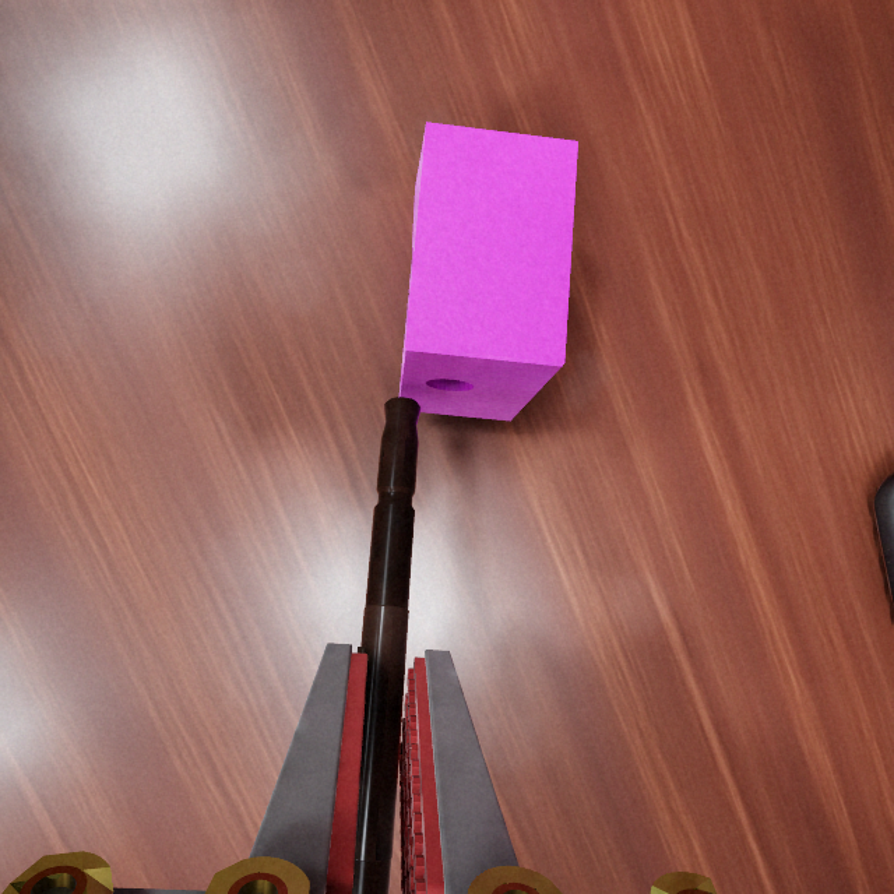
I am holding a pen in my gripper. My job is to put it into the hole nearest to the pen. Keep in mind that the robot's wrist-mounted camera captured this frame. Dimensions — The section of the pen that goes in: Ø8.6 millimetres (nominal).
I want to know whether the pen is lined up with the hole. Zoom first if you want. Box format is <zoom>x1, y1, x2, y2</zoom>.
<zoom>240, 330, 500, 590</zoom>
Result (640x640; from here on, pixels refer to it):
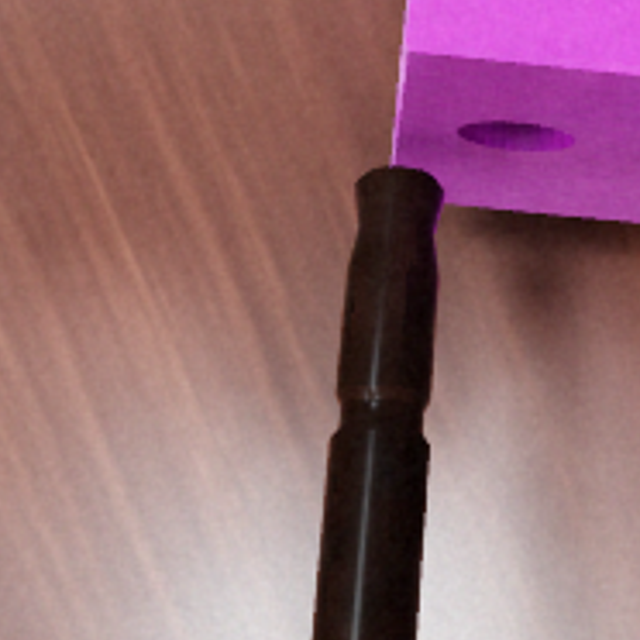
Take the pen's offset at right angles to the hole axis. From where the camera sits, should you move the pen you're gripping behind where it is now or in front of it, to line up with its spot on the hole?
In front
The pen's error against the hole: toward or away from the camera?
Away
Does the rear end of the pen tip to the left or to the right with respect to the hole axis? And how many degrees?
Right, 1°
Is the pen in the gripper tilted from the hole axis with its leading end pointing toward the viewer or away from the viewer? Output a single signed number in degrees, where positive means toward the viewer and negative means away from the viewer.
-11
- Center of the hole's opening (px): (516, 136)
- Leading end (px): (400, 181)
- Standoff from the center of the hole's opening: 3.4 mm
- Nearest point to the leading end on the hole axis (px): (513, 176)
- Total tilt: 11°
